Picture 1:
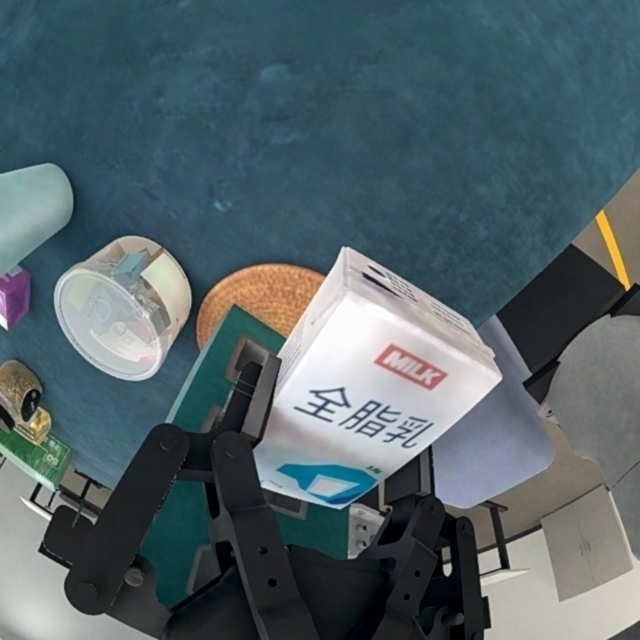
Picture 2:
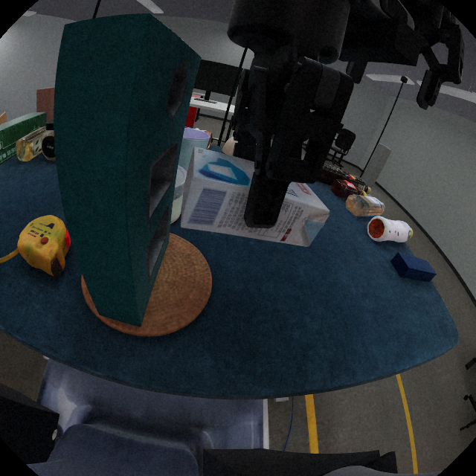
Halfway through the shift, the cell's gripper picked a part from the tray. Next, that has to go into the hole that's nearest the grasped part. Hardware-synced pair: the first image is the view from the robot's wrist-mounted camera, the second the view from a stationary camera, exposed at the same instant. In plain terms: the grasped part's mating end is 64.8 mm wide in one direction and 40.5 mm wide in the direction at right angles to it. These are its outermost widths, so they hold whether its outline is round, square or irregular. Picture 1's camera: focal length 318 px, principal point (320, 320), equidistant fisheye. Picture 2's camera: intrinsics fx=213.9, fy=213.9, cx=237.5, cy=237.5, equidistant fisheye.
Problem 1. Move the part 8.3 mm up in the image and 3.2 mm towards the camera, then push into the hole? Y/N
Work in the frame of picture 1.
No. Tilt the part's tail end 10° down in the image and 4° away from the camera, pivoting on its leading end. Then make that move, and slide it straight in.
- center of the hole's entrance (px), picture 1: (257, 464)
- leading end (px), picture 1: (289, 462)
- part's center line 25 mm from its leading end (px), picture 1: (312, 439)
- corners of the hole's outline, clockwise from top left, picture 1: (217, 410), (307, 456), (300, 515), (195, 470)
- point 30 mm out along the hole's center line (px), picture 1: (287, 445)
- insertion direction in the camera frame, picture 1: [-0.63, 0.62, 0.48]
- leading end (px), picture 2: (187, 182)
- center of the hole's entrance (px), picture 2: (164, 175)
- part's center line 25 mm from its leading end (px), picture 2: (218, 188)
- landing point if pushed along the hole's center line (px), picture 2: (161, 176)
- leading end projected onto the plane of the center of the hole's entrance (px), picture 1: (269, 474)
